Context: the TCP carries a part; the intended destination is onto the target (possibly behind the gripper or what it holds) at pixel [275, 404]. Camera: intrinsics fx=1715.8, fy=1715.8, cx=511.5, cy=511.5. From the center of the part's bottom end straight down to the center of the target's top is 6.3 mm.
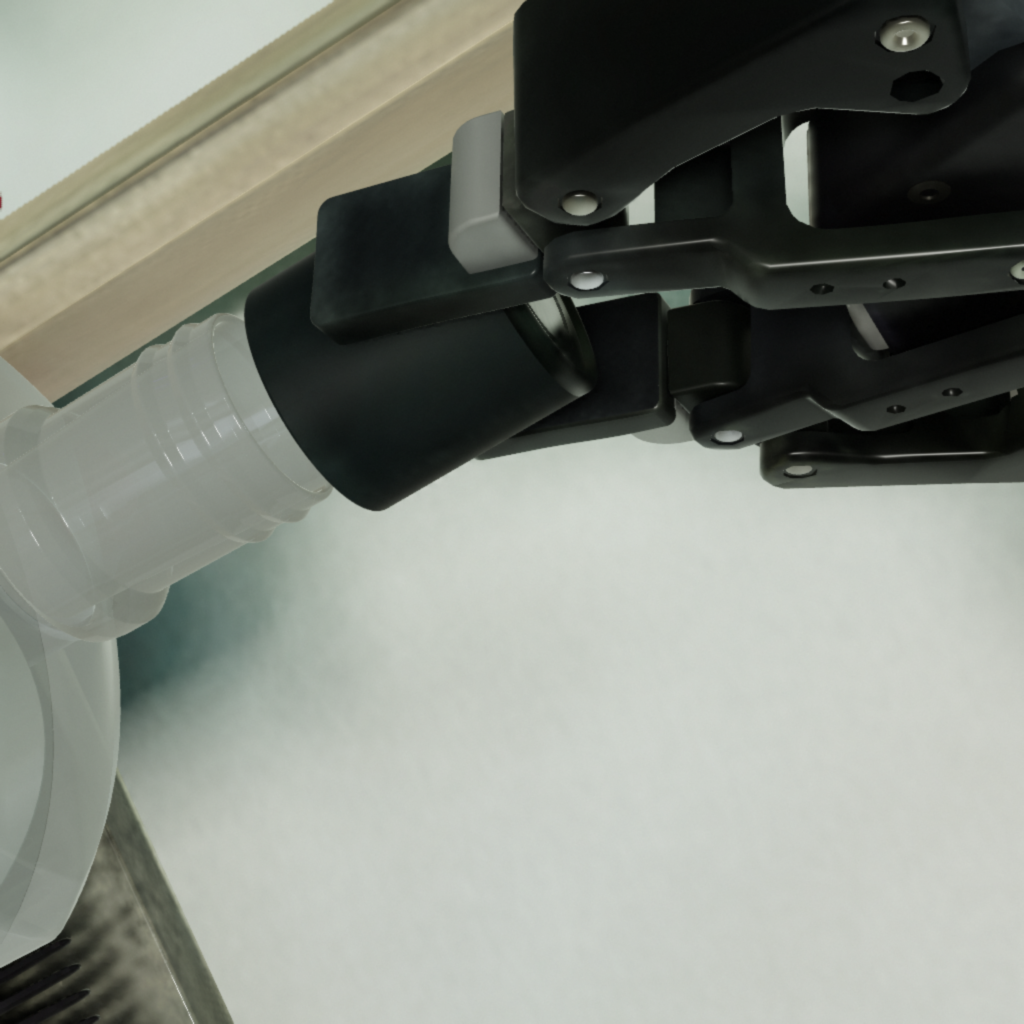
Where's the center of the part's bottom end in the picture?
(320, 400)

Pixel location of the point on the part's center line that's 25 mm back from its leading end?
(450, 323)

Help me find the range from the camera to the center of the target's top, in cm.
27.9 cm

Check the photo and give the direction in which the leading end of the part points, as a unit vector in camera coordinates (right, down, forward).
[-0.85, 0.46, 0.26]

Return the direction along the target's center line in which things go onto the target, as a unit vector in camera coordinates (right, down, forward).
[-0.85, 0.47, 0.25]

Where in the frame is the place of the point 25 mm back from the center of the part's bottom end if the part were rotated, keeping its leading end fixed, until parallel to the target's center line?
(450, 323)

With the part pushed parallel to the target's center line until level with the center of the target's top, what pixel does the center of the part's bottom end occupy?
(288, 418)

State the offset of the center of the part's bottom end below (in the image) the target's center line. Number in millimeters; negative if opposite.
+3

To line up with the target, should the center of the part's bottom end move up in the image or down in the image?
Up

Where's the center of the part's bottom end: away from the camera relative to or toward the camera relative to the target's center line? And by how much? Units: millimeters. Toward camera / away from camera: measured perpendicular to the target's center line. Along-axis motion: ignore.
Away, 2 mm

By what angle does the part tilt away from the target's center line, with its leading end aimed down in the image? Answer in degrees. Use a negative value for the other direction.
-0.1

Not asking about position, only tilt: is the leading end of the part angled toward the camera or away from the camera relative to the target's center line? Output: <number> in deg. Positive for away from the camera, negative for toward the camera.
+0.5
